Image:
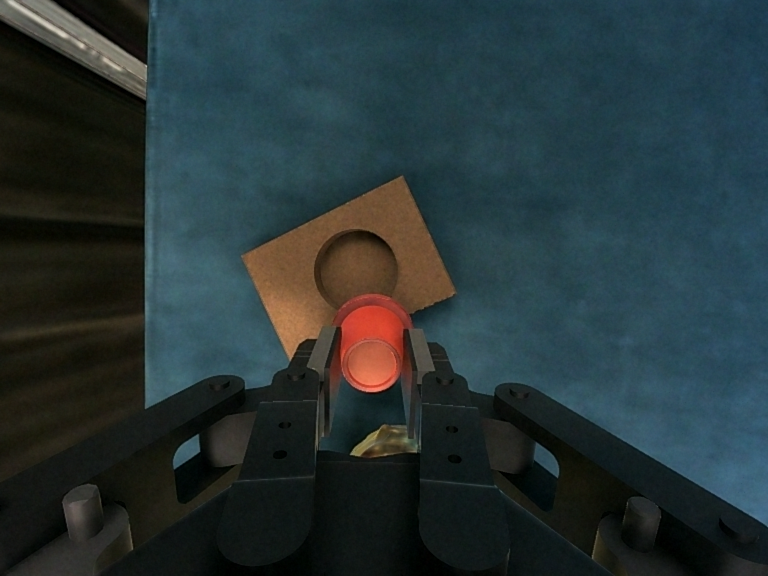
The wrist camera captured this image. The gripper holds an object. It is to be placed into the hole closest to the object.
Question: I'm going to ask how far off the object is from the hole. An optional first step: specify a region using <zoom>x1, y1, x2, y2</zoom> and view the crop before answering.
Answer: <zoom>250, 130, 600, 480</zoom>
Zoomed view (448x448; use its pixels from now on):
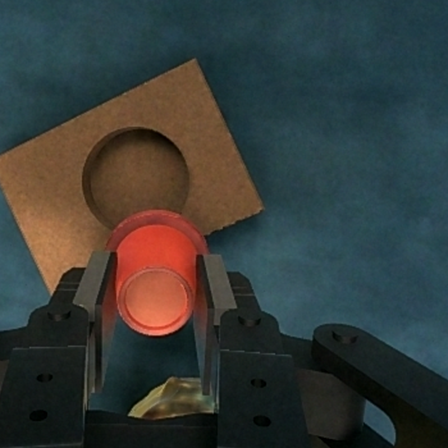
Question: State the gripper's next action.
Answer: Tilt the object's rear end 8° left and 11° up in the image, pivoting on its leading end. Move the object 8.0 mm left and 24.4 mm up in the image. Then slide it straight in.
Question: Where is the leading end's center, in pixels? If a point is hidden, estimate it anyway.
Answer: (156, 259)
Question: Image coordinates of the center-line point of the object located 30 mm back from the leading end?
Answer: (155, 300)
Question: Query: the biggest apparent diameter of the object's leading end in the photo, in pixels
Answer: 105 px
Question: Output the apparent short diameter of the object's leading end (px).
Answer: 98 px
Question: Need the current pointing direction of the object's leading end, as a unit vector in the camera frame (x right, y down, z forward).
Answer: [-0.02, -0.25, 0.97]
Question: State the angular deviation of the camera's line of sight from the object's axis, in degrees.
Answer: 21°
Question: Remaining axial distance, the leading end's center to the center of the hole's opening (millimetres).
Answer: Hard to tell from nearly end-on: probably 0 to 14 mm. A look from the side would settle it.
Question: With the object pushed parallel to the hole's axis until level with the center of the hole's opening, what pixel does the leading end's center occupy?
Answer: (159, 256)
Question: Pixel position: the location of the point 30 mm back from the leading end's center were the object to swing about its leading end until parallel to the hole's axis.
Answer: (139, 279)
